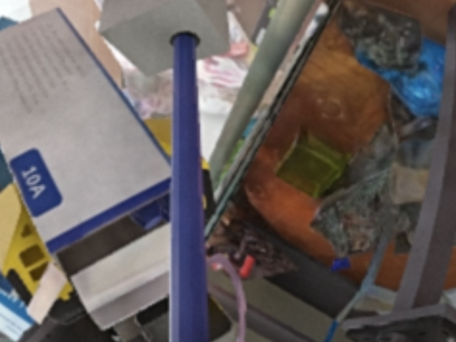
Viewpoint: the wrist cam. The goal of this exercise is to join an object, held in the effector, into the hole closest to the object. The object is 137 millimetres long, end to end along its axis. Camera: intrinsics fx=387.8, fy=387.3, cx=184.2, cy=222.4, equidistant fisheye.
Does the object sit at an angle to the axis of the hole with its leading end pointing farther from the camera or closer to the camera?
farther
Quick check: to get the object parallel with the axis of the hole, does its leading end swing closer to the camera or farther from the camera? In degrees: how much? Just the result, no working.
closer, 6 degrees
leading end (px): x=184, y=42
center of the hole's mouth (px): x=185, y=41
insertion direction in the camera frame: [0.01, -0.97, 0.26]
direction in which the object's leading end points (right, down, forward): [-0.01, -0.94, 0.35]
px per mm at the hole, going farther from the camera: 1.8
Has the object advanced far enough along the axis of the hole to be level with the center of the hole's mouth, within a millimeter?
yes
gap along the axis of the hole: 1 mm
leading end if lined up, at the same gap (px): x=185, y=42
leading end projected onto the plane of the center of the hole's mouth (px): x=184, y=40
